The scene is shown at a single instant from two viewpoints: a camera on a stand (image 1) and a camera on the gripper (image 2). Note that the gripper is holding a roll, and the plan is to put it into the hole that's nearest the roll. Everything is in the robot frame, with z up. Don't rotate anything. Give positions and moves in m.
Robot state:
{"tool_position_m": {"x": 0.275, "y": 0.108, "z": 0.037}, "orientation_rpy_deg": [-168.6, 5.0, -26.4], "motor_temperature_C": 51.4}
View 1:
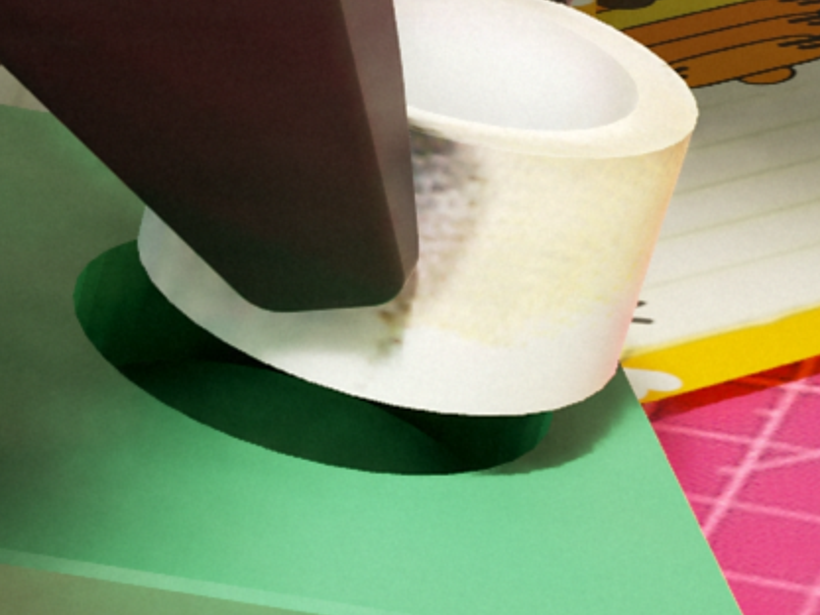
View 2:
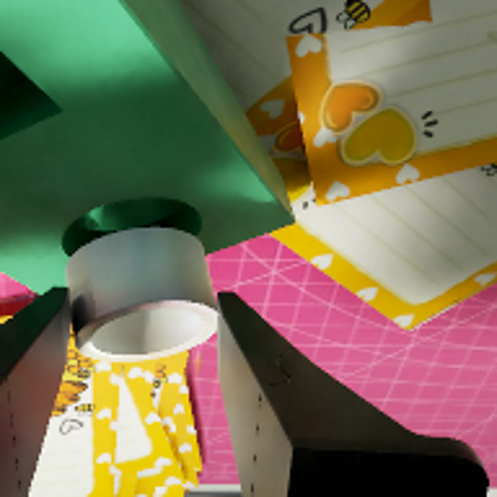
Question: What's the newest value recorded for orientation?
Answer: [-168.6, 5.0, -26.4]
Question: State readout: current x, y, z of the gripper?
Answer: {"x": 0.275, "y": 0.108, "z": 0.037}
